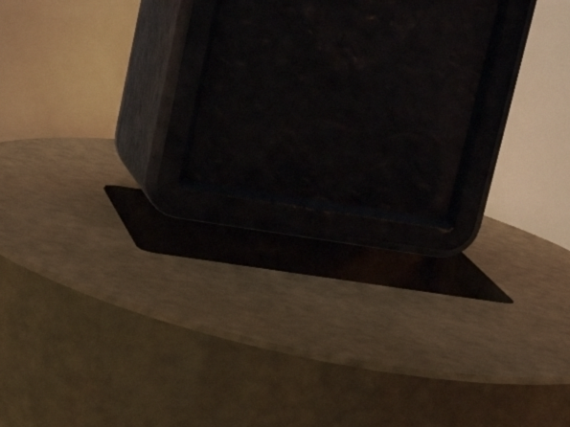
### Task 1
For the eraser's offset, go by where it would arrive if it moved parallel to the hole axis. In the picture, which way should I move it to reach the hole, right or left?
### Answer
right
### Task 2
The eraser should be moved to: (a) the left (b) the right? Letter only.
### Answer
b
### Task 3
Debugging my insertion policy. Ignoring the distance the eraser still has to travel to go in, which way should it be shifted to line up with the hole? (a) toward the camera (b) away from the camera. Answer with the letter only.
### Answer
a
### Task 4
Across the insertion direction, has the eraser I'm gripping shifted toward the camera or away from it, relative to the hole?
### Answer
It has shifted away from the camera.
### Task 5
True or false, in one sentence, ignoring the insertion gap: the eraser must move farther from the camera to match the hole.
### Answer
False, it must not move farther from the camera.
